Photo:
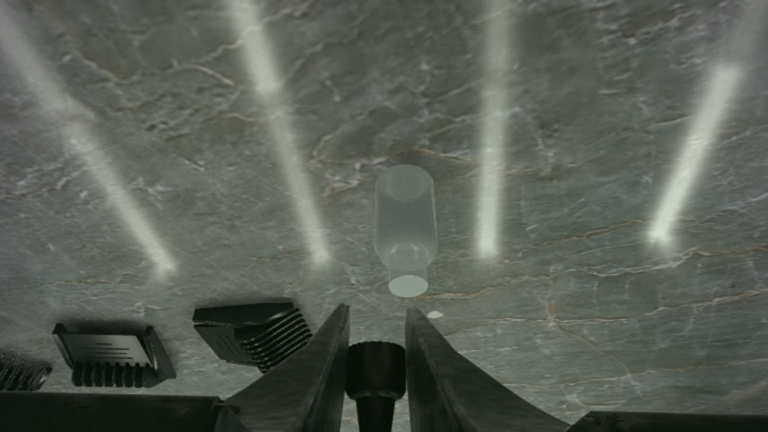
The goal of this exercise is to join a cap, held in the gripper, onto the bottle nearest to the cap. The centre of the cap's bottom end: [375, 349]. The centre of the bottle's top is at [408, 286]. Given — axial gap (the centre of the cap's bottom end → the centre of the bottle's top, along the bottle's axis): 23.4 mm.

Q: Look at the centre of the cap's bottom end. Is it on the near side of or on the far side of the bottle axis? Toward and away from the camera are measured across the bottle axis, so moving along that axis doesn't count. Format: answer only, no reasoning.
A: Near side

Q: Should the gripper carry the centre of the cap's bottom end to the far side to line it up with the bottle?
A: Yes

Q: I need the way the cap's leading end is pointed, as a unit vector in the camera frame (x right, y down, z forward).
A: [0.00, -0.86, 0.50]

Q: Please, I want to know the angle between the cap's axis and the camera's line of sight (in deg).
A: 74

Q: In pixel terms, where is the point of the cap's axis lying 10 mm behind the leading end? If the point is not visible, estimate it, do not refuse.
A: [375, 389]

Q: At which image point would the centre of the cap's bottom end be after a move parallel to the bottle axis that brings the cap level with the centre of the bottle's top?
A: [376, 275]

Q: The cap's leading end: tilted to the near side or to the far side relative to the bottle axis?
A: Near side

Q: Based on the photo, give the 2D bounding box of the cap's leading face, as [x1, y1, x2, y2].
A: [346, 340, 405, 357]
